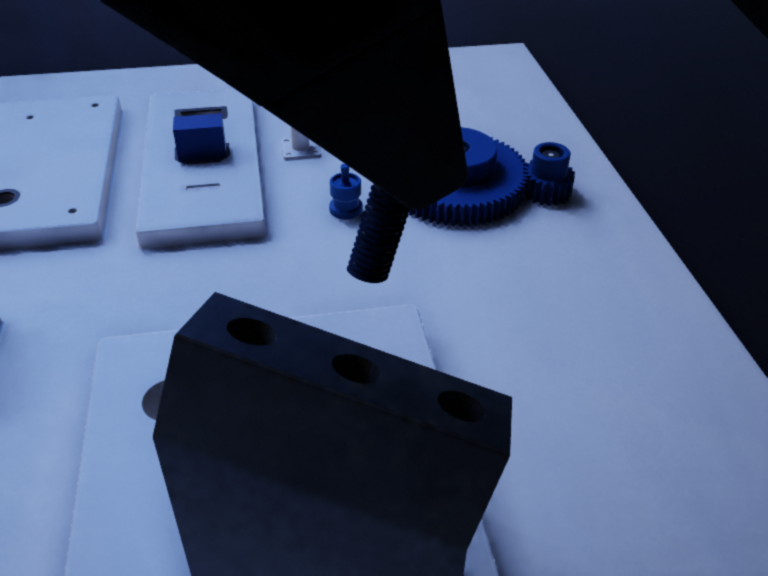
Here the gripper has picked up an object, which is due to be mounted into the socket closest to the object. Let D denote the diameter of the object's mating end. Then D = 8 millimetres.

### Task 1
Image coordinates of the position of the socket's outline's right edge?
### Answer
[381, 376]
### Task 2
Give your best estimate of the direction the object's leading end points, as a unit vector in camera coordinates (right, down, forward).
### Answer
[-0.28, 0.85, 0.45]
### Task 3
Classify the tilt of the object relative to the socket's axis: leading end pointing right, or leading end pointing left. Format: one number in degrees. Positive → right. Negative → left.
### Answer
+1
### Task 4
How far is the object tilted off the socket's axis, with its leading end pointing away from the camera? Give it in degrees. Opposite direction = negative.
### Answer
+3
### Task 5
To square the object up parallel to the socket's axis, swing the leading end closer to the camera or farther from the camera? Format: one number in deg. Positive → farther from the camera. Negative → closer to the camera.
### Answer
-3
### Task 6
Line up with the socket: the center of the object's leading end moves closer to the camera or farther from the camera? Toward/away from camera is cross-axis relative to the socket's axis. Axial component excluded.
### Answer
Closer
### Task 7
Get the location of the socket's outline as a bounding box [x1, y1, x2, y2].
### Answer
[331, 354, 381, 383]
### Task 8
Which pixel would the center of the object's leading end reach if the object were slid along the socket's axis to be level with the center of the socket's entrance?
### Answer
[339, 357]
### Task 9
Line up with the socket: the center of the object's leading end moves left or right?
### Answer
Right
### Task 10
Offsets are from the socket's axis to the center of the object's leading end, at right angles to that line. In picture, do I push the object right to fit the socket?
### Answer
Yes
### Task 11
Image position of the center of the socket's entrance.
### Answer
[356, 368]
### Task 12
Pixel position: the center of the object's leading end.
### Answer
[367, 273]
